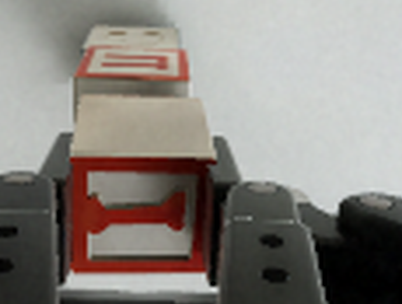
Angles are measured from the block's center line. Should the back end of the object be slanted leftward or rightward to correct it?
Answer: It should be slanted leftward.
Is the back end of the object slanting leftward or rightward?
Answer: It slants rightward.
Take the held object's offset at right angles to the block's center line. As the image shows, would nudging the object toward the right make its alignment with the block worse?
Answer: Yes
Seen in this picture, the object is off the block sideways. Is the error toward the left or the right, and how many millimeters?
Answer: Toward the right, 2.8 mm
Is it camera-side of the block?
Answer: No.
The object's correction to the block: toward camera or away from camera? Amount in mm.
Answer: Toward camera, 2.1 mm.
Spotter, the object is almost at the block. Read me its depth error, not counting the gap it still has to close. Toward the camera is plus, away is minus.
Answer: -2.1 mm
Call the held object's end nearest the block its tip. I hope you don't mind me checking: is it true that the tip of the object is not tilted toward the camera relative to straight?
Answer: No
